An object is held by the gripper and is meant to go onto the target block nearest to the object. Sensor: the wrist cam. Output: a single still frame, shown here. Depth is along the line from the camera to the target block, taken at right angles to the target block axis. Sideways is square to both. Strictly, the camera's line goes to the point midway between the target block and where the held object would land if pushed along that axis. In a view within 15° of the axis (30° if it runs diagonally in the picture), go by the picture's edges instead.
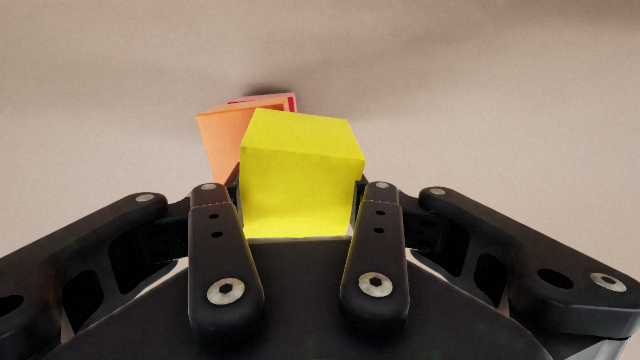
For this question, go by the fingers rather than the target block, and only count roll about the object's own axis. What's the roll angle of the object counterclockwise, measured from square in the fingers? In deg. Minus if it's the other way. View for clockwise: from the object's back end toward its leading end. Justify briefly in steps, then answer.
Across its leading end, its midline runs from (254, 149) to (338, 158)
Square in the fingers, that would run from (254, 154) to (339, 154)
So it's rolled about 7° clockwise
=> -7
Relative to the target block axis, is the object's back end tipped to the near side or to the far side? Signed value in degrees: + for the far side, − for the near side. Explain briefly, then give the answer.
Leading end at (297, 154)
30 mm back along its center line: (297, 181)
If it were straight, that would be at (296, 172)
The difference has a component of 9.2 px to the far side
At about 1.97 px/mm, that's 9.2 / 1.97 = 4.7 mm
Its back end leans asin(4.7 / 30) = 9° that way, so its leading end points to the near side
=> 9
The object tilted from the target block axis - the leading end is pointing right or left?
Left
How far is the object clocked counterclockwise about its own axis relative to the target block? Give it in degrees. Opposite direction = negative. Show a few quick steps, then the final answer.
Across its leading end, its midline runs from (254, 149) to (338, 158)
Matched to the target block, that would run from (255, 160) to (339, 148)
So it's rolled about 15° clockwise
=> -15
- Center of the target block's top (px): (248, 151)
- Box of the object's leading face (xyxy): [252, 107, 347, 193]
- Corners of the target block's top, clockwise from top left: (194, 114), (283, 102), (297, 184), (217, 195)
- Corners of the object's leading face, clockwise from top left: (255, 107), (347, 119), (331, 193), (252, 185)
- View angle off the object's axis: 26 degrees
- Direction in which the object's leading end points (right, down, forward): [-0.07, -0.52, 0.85]
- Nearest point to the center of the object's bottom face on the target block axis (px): (246, 154)
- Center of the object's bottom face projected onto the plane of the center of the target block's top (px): (297, 151)
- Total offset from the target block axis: 28.5 mm
